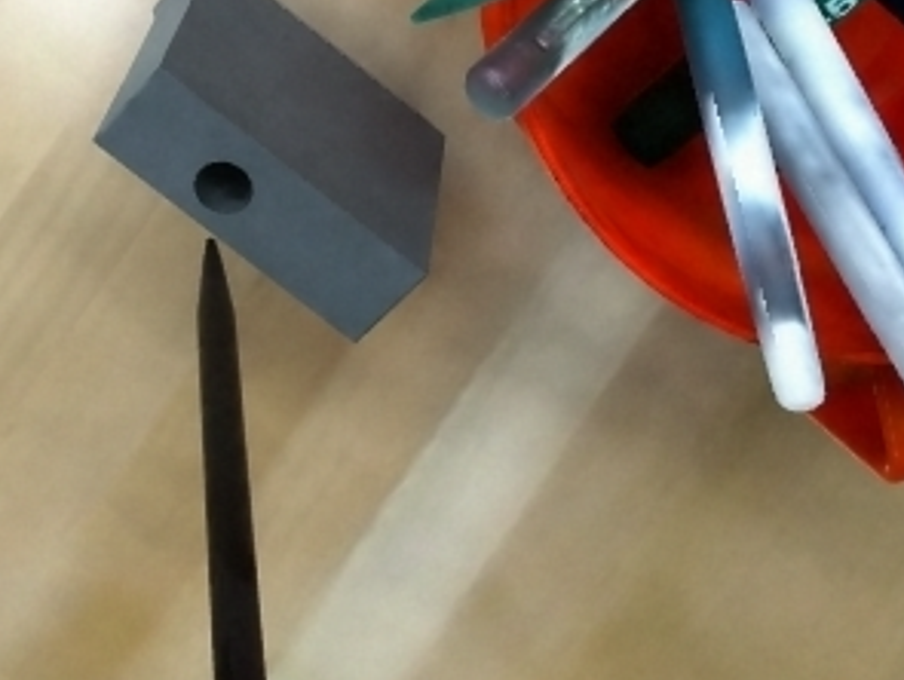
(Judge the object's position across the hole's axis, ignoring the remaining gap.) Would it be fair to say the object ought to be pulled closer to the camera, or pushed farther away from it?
pulled

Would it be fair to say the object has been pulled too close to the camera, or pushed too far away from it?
pushed

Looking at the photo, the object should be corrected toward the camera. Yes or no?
Yes

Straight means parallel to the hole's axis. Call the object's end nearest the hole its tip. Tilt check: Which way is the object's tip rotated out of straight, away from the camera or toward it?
The tip is rotated 4° away from the camera.

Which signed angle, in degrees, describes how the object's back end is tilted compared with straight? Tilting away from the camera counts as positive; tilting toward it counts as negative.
-4°

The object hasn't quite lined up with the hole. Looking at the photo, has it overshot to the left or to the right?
It has overshot to the right.

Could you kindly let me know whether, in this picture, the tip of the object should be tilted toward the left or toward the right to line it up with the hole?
The tip should be tilted toward the right.
